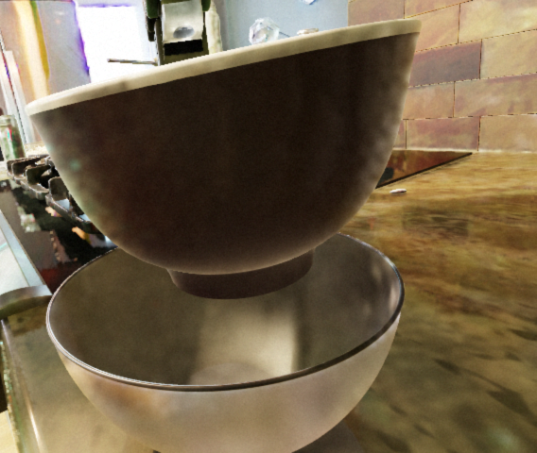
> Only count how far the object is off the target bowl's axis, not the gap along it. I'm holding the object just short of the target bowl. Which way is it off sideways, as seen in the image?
Right.
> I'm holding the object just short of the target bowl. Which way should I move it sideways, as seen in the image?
Left.
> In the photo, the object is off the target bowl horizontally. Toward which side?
The right side
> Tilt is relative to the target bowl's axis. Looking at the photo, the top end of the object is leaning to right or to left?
left
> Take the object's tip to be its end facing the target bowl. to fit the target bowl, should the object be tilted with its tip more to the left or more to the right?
left
